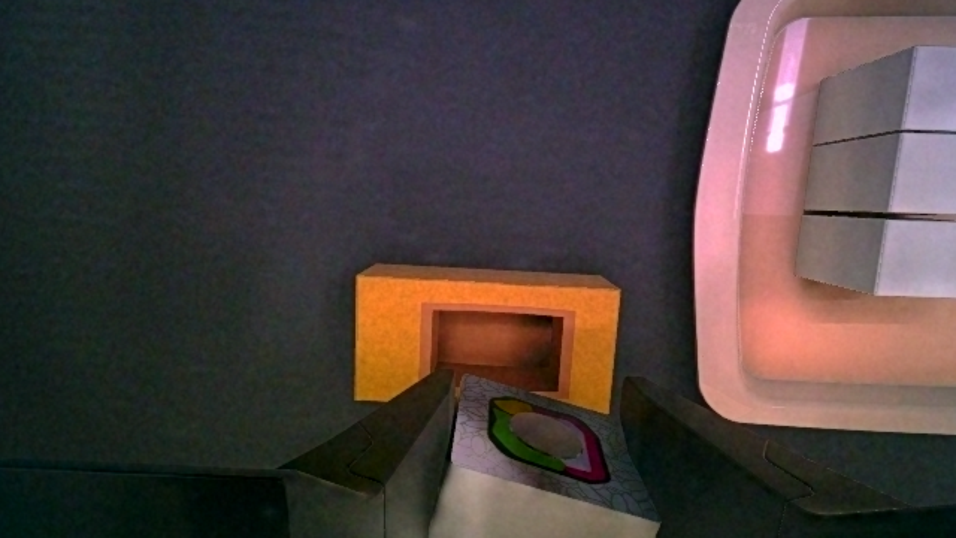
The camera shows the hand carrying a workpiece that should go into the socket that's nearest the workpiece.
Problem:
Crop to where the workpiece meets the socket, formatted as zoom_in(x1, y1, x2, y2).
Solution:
zoom_in(320, 178, 680, 538)
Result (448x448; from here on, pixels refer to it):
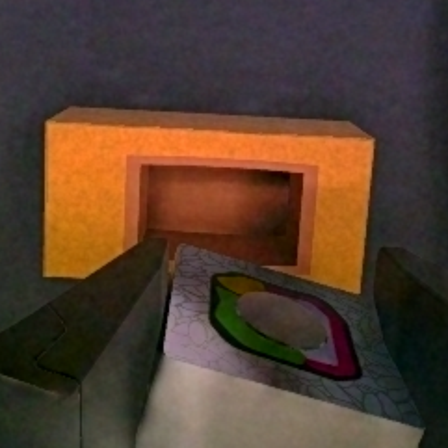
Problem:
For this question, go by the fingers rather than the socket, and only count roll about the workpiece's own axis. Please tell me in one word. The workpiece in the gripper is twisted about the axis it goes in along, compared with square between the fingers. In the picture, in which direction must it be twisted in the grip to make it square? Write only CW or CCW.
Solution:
CCW
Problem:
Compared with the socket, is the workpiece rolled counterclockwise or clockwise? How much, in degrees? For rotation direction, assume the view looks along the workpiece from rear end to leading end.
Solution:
clockwise, 14°
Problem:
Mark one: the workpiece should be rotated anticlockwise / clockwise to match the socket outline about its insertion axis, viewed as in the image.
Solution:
anticlockwise
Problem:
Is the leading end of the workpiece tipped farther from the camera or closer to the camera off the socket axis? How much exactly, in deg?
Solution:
closer, 3°
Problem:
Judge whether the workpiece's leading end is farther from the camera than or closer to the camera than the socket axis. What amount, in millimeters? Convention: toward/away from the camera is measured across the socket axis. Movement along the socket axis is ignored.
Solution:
farther, 10.5 mm
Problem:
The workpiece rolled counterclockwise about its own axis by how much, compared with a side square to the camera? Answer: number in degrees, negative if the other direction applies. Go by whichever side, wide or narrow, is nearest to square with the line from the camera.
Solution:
-24
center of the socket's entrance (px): [219, 215]
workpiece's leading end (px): [254, 316]
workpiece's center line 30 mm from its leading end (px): [267, 421]
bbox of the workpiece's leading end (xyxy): [149, 241, 362, 387]
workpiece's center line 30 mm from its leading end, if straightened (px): [269, 412]
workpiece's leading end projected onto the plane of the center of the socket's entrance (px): [244, 252]
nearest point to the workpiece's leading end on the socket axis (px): [222, 269]
